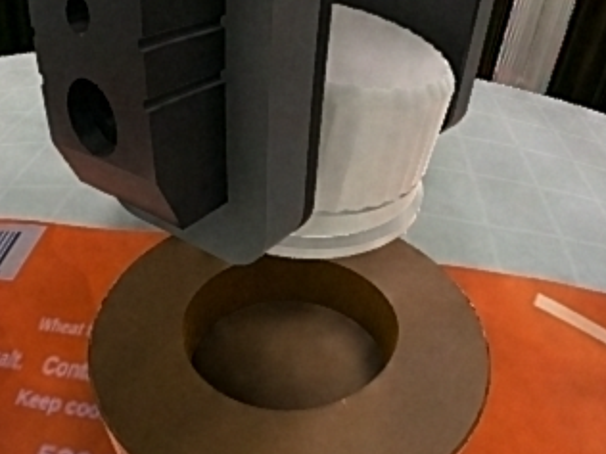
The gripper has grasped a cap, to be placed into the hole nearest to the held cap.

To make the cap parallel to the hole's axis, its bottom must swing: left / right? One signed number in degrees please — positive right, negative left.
7
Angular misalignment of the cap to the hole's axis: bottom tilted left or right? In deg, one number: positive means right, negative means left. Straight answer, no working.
-7
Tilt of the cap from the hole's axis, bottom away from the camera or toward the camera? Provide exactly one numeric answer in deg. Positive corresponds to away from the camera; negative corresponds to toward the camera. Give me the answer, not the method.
4
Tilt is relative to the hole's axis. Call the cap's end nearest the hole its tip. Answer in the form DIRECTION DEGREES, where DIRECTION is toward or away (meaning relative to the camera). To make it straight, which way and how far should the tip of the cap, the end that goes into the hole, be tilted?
toward 4
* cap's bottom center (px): (299, 174)
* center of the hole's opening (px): (291, 322)
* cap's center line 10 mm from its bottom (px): (316, 105)
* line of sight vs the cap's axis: 56°
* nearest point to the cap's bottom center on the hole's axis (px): (304, 175)
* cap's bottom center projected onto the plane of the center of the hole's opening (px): (288, 322)
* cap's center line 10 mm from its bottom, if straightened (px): (306, 101)
